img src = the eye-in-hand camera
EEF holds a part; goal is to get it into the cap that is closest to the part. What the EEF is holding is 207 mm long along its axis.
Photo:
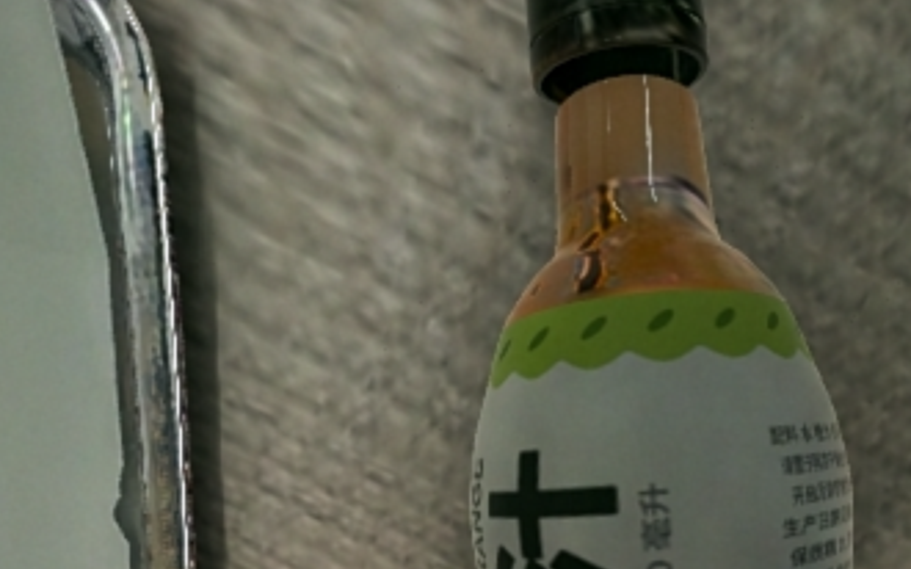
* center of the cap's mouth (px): (620, 80)
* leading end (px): (626, 118)
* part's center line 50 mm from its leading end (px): (648, 391)
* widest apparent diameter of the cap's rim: 161 px
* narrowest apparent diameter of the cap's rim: 60 px
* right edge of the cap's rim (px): (701, 69)
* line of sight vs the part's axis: 63°
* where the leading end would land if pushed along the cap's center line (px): (623, 84)
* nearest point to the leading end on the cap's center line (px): (623, 115)

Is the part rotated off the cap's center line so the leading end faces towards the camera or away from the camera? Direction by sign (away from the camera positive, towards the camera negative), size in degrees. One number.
12

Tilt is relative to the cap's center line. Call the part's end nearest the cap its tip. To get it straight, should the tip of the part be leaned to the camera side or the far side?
Lean it 12° to the camera side.

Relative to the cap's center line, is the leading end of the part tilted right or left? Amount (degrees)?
0°
